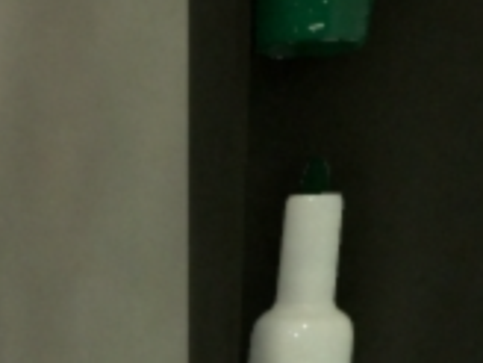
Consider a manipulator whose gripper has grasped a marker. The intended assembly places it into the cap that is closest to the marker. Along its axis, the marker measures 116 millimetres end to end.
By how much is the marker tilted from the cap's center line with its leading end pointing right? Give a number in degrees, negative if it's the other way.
-1
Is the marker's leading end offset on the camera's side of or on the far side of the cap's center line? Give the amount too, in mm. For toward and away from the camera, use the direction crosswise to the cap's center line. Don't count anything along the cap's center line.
Hard to tell from this view: probably between 1.0 mm to the camera's side and 10.0 mm to the far side. A closer look or another angle would help.
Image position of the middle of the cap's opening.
[309, 48]
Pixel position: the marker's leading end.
[318, 157]
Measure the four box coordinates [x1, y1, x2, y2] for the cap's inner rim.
[262, 39, 358, 57]
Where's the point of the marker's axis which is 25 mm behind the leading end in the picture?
[301, 331]
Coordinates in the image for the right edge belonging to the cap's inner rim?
[358, 45]
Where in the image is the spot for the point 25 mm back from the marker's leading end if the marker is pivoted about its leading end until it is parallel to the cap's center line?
[300, 331]
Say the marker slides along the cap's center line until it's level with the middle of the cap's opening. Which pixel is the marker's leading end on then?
[329, 50]
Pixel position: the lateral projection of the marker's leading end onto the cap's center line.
[299, 157]
